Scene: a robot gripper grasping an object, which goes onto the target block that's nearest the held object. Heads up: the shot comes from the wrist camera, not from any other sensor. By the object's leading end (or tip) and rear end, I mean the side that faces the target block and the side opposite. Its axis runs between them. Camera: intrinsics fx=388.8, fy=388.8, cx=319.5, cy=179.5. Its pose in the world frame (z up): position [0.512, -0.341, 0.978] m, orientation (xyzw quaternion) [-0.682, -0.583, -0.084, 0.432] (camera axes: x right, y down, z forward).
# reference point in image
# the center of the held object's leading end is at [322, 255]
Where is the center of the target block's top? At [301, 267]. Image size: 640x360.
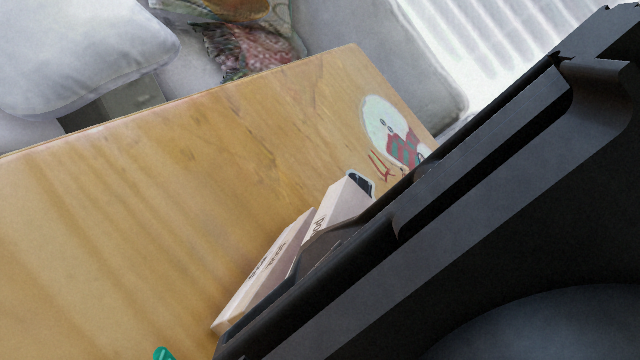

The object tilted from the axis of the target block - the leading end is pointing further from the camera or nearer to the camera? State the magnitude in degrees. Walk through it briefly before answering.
If it were straight, the object would be seen about 46° from end-on
It's seen about 46° from end-on
Its rear end leans 46 - 46 = 0°
Answer: 0°
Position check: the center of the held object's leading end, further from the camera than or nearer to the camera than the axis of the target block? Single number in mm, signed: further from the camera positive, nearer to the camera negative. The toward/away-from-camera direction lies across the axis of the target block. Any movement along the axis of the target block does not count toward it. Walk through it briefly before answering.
Leading end at [322, 255], target block at [301, 267]
Gap along the axis ≈ 16.2 mm
Pushed straight on, it lands at [301, 268]
Its miss has a component of 0.3 px nearer to the camera
Scale that way ≈ 1.55 px/mm
Offset = 0.3 / 1.55 = 0.2 mm
Answer: -0.2
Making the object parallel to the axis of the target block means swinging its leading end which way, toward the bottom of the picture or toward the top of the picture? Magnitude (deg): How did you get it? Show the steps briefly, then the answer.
Leading end at [322, 255]
10 mm back along its center line: [337, 248]
If it were straight, that would be at [336, 247]
The difference has a component of 1.4 px toward the bottom of the picture
At about 2.32 px/mm, that's 1.4 / 2.32 = 0.6 mm
Its rear end leans asin(0.6 / 10) = 3° that way, so its leading end points toward the top of the picture
Answer: 3° down
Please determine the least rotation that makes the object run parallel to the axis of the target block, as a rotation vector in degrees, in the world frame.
[0, -4, 0]
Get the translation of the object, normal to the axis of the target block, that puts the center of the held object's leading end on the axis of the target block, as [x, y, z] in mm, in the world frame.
[-0.4, 0.1, 0.0]
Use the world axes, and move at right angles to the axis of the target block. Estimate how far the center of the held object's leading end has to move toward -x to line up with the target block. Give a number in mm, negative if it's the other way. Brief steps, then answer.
Move toward the bottom of the picture ≈ -0.4 mm, along [0.95, 0.30, 0.00]
Move further from the camera ≈ 0.2 mm, along [-0.30, 0.95, 0.00]
x: -0.4 × 0.95 + 0.2 × -0.3 = -0.4 mm
Answer: 0.4
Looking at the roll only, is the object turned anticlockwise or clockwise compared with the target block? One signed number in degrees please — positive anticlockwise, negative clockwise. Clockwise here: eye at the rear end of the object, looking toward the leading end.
7
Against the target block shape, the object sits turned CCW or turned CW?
CCW
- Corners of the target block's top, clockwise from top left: [313, 204], [344, 236], [285, 352], [240, 310]
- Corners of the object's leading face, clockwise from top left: [328, 186], [360, 217], [315, 347], [269, 310]
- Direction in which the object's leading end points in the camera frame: [-0.64, 0.44, 0.63]
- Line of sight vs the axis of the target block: 43°
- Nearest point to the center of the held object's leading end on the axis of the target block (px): [322, 254]
